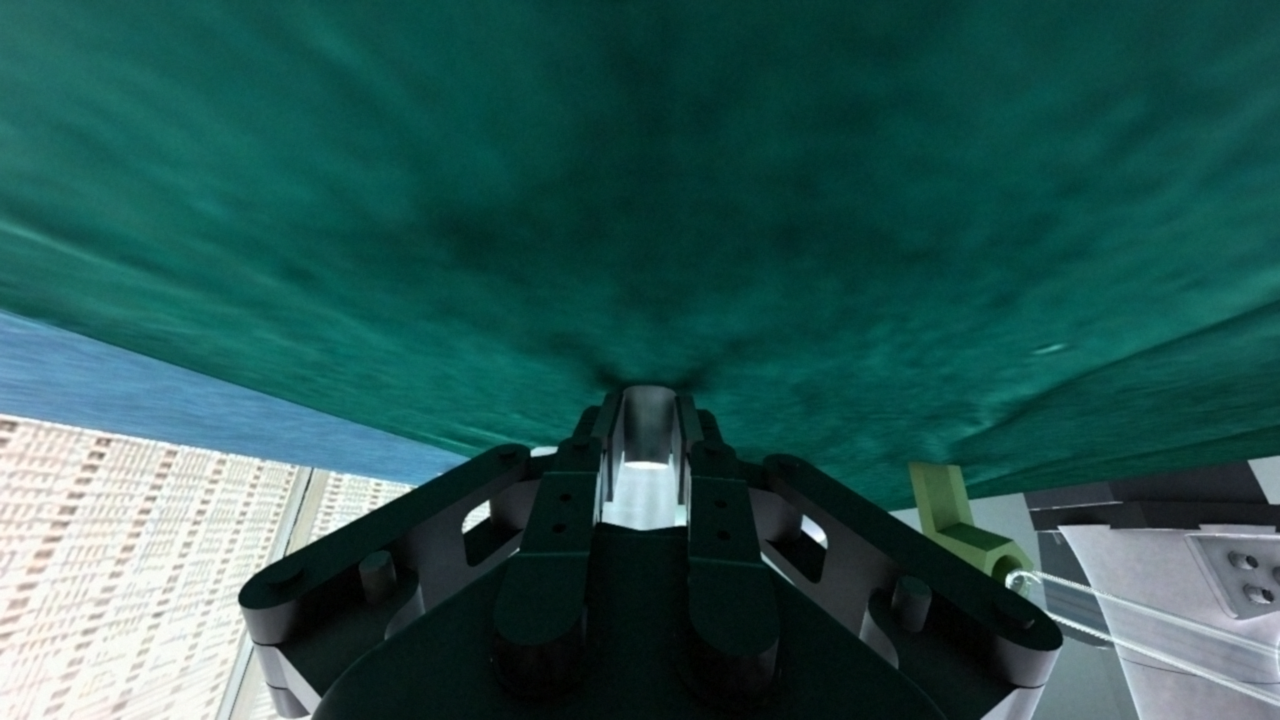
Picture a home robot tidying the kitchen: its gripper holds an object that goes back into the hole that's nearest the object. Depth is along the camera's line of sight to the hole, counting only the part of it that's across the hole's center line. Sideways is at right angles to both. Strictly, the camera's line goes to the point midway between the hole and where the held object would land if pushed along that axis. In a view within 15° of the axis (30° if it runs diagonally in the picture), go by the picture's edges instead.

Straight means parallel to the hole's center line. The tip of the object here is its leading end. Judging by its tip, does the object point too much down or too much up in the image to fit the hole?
down

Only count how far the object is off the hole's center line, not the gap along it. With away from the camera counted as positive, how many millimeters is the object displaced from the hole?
-13.4 mm

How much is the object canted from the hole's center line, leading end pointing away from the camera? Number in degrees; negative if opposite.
-1

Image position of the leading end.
[1009, 581]

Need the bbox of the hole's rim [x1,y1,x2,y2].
[991, 554, 1024, 598]

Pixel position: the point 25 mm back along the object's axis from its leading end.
[1070, 603]

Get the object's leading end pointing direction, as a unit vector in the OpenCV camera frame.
[-0.27, 0.11, 0.96]

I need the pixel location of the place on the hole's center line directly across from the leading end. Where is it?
[1030, 585]

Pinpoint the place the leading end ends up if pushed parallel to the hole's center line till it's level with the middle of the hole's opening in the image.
[988, 572]

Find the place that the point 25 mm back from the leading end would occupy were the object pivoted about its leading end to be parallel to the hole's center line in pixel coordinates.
[1069, 607]
